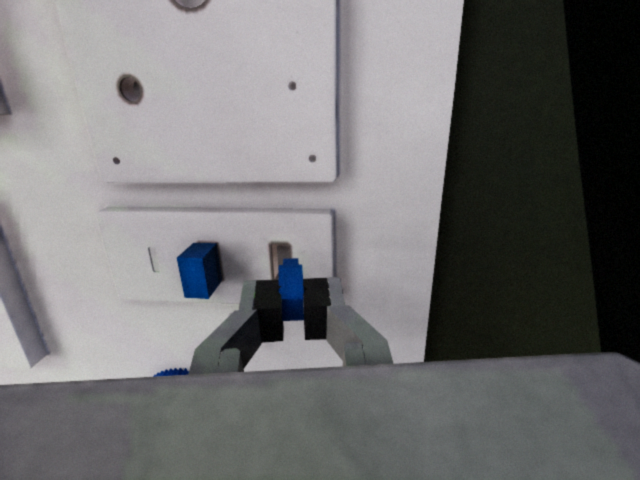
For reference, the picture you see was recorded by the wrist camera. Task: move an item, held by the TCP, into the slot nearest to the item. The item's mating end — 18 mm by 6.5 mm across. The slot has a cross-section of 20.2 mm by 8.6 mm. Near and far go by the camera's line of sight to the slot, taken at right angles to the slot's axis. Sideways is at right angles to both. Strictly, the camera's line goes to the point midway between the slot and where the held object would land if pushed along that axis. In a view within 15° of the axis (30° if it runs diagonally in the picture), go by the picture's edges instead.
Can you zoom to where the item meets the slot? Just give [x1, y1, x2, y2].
[240, 210, 360, 330]
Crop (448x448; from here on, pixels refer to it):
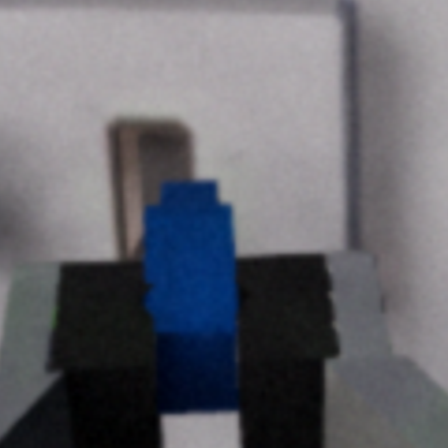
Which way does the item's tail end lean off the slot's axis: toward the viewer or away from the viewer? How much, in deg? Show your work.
Leading end at [193, 250]
20 mm back along its center line: [194, 344]
If it were straight, that would be at [159, 344]
The difference has a component of 11.1 px toward the viewer
At about 8.34 px/mm, that's 11.1 / 8.34 = 1.3 mm
Its tail end leans asin(1.3 / 20) = 4° that way, so its leading end points away from the viewer
=> Toward, 4°
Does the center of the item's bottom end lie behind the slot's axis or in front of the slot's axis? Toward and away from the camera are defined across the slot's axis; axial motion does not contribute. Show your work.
Leading end at [193, 250], slot at [152, 199]
Gap along the axis ≈ 21.7 mm
Pushed straight in, it lands at [222, 169]
Its miss has a component of 53.8 px toward the viewer
Scale that way ≈ 6.81 px/mm
Offset = 53.8 / 6.81 = 7.9 mm
=> In front
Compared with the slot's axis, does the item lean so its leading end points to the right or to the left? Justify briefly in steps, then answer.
Leading end at [193, 250]
20 mm back along its center line: [194, 344]
If it were straight, that would be at [159, 344]
The difference has a component of 31.7 px to the right
At about 9.88 px/mm, that's 31.7 / 9.88 = 3.2 mm
Its tail end leans asin(3.2 / 20) = 9° that way, so its leading end points to the left
=> Left
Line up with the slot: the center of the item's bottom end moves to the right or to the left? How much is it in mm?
Left, 7.0 mm
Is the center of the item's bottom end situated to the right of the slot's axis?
Yes
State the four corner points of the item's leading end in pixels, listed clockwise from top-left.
[161, 181], [217, 178], [225, 315], [170, 319]
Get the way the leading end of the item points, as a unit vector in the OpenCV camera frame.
[-0.07, -0.38, 0.92]
